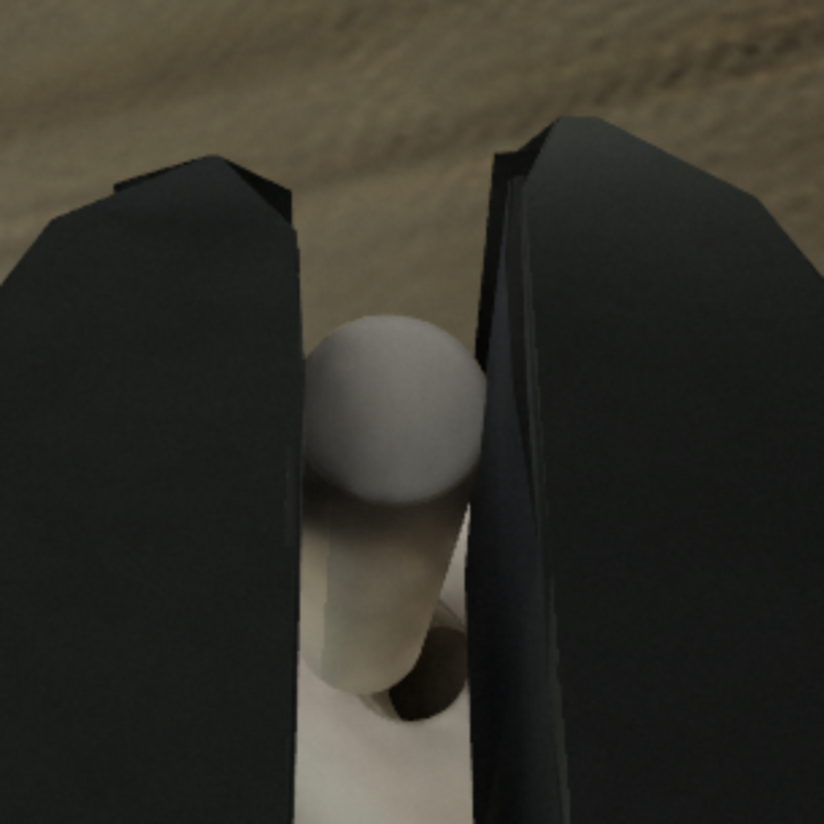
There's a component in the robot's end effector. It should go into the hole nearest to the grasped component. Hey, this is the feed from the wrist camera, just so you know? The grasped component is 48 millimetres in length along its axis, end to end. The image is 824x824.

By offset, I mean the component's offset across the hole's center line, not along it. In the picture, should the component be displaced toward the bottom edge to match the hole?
Yes

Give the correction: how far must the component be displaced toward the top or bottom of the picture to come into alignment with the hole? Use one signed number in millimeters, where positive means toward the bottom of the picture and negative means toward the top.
+1 mm

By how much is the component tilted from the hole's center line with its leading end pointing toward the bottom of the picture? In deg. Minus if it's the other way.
3.5

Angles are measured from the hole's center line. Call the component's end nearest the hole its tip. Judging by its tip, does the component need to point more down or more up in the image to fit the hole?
up

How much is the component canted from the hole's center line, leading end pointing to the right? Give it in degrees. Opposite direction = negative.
-12.5

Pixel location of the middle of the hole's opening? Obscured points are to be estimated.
[406, 655]

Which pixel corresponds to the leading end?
[358, 628]

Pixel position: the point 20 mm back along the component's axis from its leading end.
[368, 558]

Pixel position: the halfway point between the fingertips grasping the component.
[387, 298]

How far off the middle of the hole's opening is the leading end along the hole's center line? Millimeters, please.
Hard to tell from nearly end-on: about 4 to 18 mm. A side view would help.

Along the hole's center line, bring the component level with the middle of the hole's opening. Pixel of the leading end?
[378, 644]

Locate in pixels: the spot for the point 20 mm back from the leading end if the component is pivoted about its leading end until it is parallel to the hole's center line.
[297, 581]

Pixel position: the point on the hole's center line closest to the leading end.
[388, 641]
